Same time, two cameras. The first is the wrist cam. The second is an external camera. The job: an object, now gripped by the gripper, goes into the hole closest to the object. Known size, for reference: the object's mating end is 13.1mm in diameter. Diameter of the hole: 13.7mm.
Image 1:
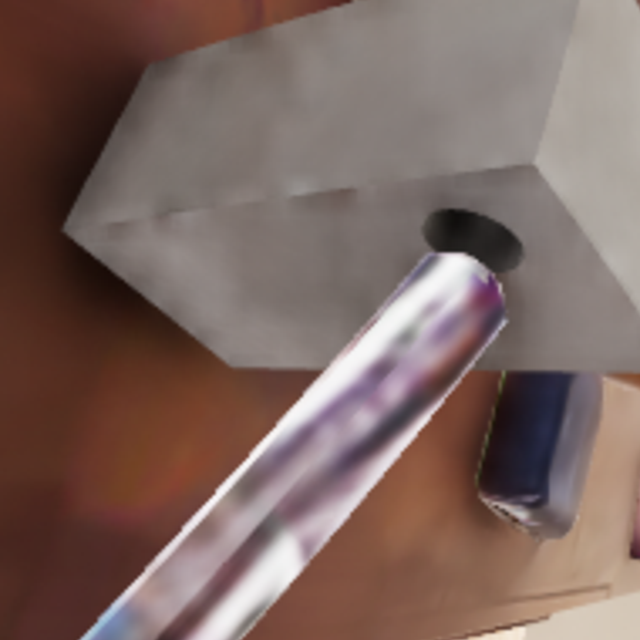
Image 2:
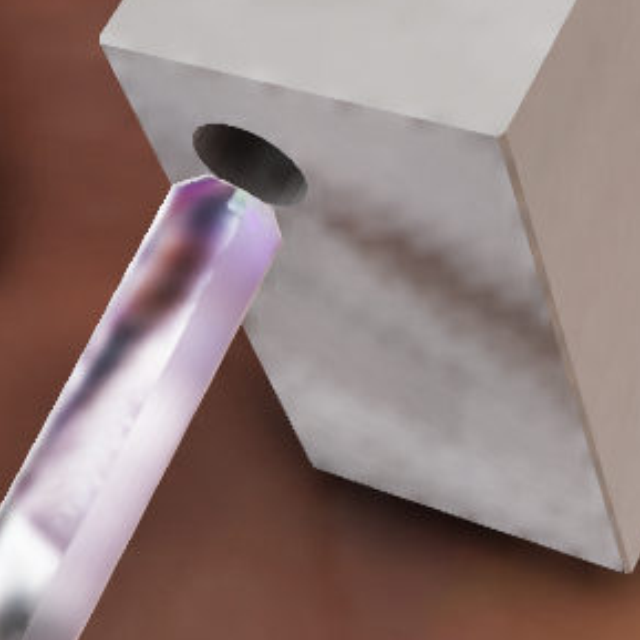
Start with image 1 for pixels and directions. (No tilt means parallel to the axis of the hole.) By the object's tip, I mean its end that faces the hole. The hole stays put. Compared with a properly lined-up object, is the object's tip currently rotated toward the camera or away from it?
The tip is rotated 6° toward the camera.
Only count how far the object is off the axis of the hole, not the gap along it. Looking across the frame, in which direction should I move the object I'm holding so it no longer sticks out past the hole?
To the left.
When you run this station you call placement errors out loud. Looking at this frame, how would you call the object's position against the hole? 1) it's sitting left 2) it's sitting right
2
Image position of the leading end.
(476, 275)
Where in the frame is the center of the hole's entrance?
(472, 242)
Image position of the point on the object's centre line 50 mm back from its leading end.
(211, 584)
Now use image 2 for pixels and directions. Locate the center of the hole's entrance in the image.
(249, 165)
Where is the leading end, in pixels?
(238, 192)
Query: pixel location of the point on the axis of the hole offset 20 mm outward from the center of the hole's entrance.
(161, 315)
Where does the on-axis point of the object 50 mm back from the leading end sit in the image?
(16, 616)
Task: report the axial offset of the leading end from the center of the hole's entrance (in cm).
0.43 cm
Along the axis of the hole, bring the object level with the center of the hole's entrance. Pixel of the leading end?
(257, 161)
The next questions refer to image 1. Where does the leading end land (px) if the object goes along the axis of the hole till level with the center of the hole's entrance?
(485, 247)
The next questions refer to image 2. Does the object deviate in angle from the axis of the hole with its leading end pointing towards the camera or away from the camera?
towards
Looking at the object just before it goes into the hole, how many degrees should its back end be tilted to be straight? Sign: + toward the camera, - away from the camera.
+20°
